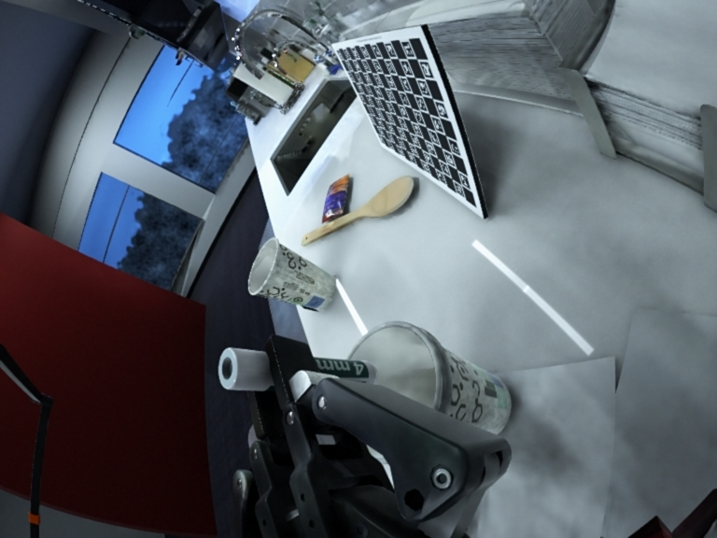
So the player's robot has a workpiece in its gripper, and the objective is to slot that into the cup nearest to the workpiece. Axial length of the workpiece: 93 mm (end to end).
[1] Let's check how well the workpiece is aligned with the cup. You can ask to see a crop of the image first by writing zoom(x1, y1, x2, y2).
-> zoom(290, 270, 540, 520)
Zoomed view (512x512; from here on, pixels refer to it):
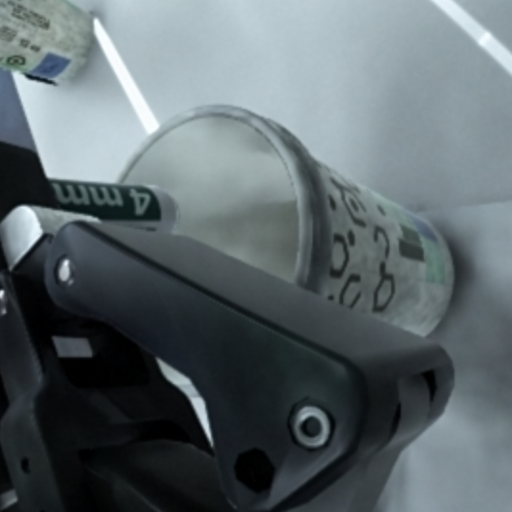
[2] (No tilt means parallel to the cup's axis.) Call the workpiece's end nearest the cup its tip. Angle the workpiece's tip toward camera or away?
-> toward
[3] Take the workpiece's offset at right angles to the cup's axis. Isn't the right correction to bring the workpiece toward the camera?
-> Yes
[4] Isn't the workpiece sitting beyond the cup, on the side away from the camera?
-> Yes
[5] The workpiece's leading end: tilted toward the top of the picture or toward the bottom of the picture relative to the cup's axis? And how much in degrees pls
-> 9° up
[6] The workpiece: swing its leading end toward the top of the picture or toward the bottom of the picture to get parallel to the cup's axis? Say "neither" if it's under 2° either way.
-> down
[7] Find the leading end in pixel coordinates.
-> (159, 215)
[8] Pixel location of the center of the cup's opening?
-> (182, 247)
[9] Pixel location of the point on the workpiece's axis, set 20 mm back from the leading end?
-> (112, 215)
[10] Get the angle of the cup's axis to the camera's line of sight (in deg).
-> 46
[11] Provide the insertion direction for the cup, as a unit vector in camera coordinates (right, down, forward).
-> [0.75, 0.37, 0.55]
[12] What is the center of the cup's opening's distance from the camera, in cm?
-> 20.6 cm
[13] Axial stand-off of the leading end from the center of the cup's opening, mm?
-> 8 mm
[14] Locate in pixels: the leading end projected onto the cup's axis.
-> (163, 243)
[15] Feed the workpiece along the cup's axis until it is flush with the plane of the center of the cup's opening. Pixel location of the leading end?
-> (178, 220)
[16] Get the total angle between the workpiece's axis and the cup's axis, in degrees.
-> 13
